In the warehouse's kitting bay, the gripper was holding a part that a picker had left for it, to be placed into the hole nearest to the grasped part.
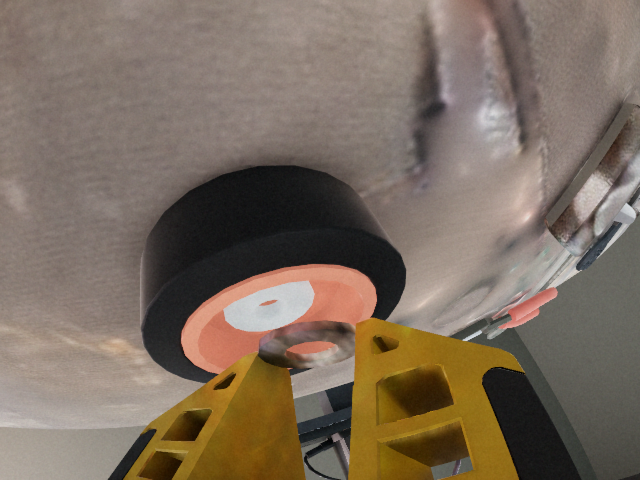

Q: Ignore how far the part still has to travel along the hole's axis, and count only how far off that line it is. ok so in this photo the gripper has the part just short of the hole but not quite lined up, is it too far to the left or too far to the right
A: too far to the right
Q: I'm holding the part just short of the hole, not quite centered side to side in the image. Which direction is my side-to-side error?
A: Rightward.
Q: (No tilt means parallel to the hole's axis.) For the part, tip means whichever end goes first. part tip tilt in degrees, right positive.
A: 13
